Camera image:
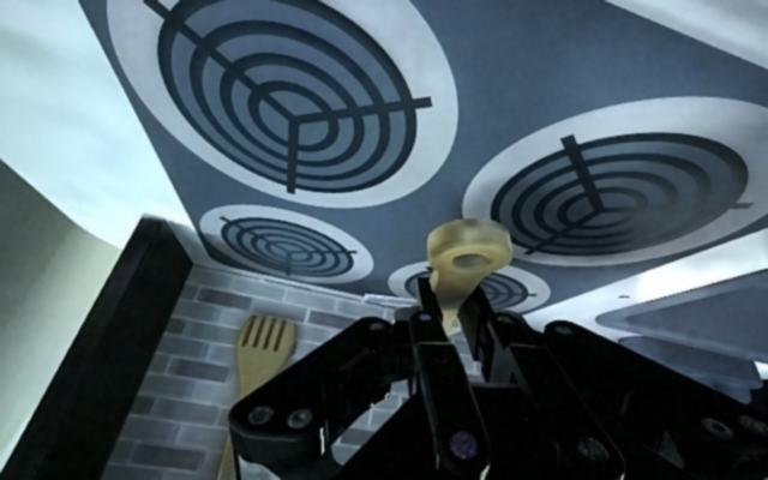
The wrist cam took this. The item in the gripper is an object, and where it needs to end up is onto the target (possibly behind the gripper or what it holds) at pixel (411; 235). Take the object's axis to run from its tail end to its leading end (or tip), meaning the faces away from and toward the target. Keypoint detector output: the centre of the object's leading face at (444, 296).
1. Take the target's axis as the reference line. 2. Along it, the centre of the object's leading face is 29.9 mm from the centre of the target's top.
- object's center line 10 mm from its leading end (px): (445, 314)
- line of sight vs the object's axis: 71 degrees
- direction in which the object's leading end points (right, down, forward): [0.02, -0.88, 0.47]
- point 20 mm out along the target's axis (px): (407, 267)
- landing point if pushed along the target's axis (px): (447, 246)
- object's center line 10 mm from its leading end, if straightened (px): (442, 314)
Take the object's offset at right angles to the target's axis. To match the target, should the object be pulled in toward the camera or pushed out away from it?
Pulled in
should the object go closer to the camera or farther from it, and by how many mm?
closer to the camera, 10.6 mm
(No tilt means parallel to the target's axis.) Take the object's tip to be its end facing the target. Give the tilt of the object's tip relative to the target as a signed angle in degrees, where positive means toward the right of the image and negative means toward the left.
-7°
